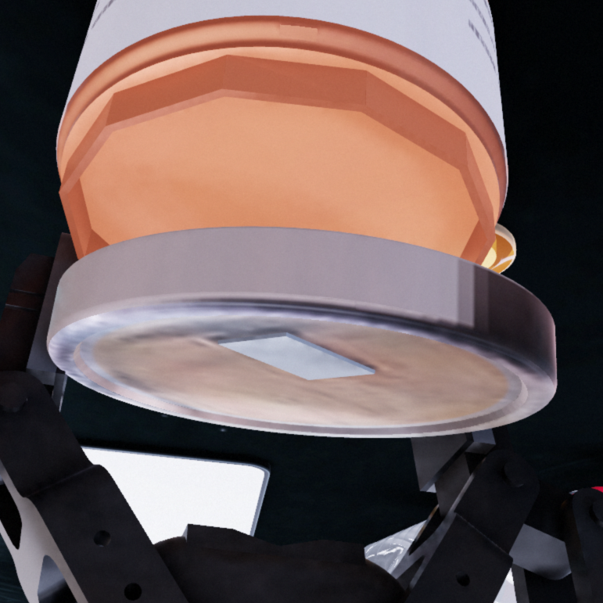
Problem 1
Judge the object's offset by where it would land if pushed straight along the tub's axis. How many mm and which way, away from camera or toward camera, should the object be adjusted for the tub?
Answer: 4.2 mm toward the camera.
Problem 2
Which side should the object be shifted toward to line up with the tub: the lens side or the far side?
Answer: the lens side
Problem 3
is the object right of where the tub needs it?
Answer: yes
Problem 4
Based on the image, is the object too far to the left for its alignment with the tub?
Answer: No
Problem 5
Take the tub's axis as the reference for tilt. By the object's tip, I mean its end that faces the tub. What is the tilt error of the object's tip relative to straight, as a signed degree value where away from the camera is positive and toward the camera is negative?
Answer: -10°
